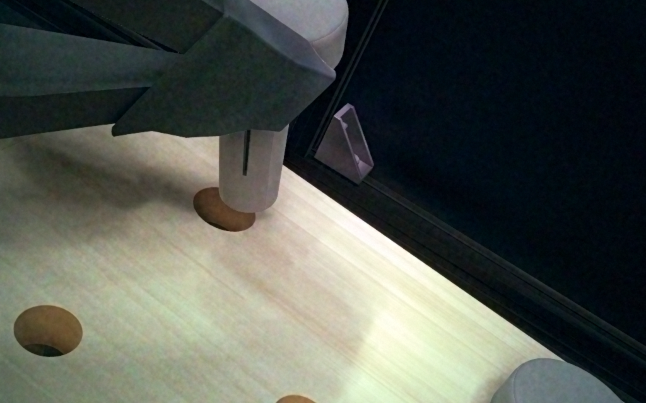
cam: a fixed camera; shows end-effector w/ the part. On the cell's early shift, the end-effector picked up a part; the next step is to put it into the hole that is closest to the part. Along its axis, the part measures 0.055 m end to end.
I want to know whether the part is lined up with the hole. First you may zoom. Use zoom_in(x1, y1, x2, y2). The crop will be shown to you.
zoom_in(140, 80, 310, 250)
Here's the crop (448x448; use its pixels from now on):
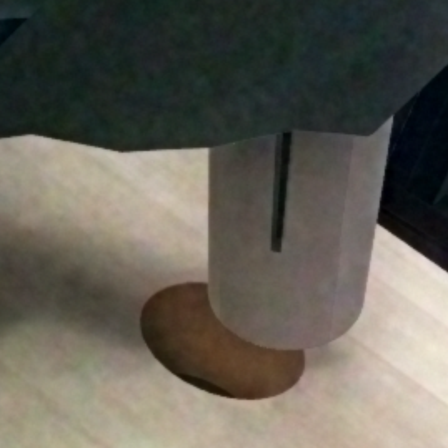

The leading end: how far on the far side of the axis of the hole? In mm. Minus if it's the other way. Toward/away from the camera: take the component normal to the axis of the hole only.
1.2

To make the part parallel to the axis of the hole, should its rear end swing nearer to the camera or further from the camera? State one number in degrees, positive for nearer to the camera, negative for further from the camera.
-10

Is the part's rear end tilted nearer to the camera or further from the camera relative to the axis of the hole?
nearer

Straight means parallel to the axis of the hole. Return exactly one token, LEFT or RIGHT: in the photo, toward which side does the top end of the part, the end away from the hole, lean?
LEFT

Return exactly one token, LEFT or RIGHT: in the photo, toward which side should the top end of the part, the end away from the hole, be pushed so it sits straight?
RIGHT
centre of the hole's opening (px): (223, 339)
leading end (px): (286, 295)
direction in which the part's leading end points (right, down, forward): [-0.12, 0.69, 0.71]
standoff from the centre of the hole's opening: 6.6 mm
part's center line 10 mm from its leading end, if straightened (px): (321, 213)
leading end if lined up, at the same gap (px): (245, 286)
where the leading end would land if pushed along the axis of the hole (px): (263, 347)
